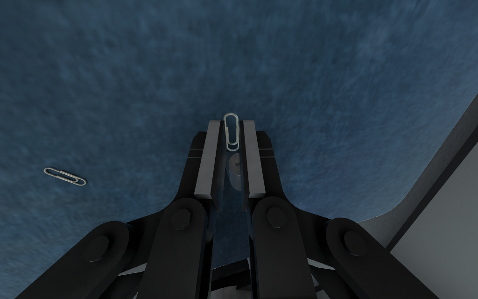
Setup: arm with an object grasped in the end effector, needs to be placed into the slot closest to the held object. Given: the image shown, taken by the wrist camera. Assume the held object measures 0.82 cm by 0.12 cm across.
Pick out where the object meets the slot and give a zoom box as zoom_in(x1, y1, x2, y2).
zoom_in(190, 90, 290, 190)
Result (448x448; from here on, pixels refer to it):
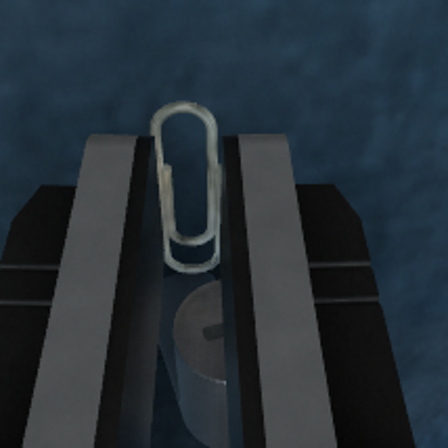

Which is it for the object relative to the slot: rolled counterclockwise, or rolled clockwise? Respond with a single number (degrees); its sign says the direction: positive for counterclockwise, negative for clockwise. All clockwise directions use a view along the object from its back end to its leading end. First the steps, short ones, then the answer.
Across its leading end, its midline runs from [170, 271] to [216, 271]
Matched to the slot, that would run from [171, 276] to [215, 266]
So it's rolled about 15° clockwise
=> -15

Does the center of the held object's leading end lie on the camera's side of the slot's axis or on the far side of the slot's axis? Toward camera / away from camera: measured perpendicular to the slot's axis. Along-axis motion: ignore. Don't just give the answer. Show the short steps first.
Leading end at [193, 271], slot at [233, 327]
Gap along the axis ≈ 11.7 mm
Pushed straight in, it lands at [195, 316]
Its miss has a component of 10.9 px away from the camera
Scale that way ≈ 5.59 px/mm
Offset = 10.9 / 5.59 = 1.9 mm
=> Far side

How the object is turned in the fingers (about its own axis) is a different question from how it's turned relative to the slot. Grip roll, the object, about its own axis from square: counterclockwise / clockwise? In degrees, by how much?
1 deg counterclockwise

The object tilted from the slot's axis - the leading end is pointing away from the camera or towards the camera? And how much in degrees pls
1 deg towards
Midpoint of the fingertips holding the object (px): [189, 238]
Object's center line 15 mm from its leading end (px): [190, 195]
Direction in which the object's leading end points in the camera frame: [-0.01, 0.61, 0.79]
